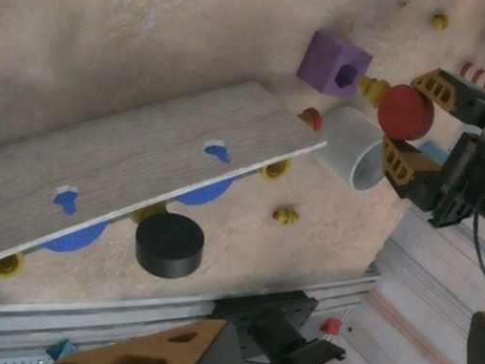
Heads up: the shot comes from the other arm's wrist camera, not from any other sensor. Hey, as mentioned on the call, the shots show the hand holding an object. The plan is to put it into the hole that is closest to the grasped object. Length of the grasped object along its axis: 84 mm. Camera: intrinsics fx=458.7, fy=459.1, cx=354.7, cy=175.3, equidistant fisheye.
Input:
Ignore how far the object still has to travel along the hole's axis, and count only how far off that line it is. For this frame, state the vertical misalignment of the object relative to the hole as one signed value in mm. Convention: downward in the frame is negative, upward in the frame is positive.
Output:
+3.2 mm
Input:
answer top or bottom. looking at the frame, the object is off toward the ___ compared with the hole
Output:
top
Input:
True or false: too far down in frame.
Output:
False
